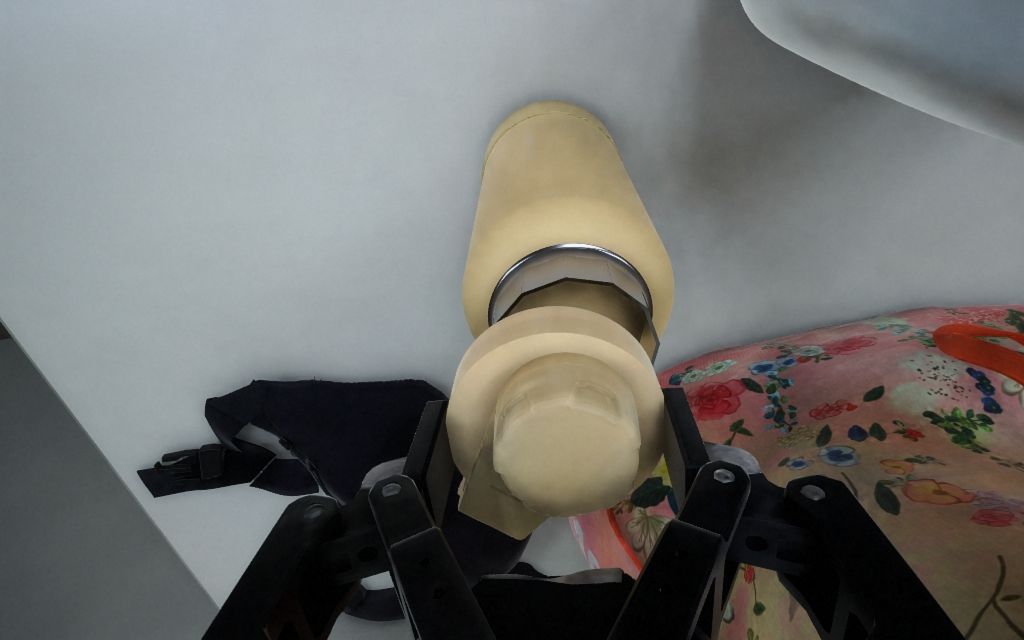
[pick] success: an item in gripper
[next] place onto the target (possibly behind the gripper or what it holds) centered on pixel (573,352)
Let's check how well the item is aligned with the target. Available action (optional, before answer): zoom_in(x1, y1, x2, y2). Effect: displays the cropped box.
zoom_in(310, 220, 730, 640)
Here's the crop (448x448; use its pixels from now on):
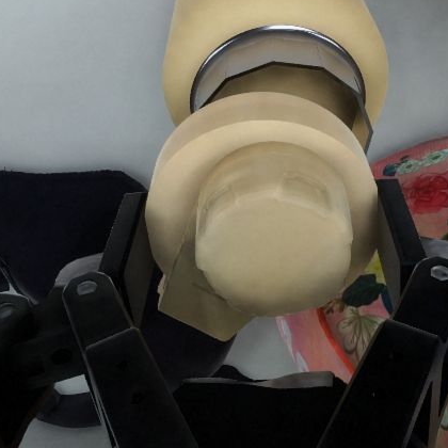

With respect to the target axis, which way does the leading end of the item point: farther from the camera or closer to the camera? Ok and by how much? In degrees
Farther, 6°

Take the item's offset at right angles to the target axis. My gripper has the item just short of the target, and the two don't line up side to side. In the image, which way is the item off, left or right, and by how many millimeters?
Left, 8.3 mm

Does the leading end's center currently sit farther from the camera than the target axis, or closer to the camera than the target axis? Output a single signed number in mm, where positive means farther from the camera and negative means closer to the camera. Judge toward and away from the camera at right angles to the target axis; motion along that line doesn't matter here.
+2.9
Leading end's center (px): (260, 190)
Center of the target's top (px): (281, 141)
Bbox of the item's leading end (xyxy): [152, 90, 368, 275]
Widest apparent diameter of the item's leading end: 216 px
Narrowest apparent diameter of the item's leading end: 184 px
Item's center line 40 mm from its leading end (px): (264, 273)
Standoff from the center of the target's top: 22.1 mm
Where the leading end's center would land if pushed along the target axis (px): (257, 150)
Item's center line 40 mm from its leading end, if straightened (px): (266, 286)
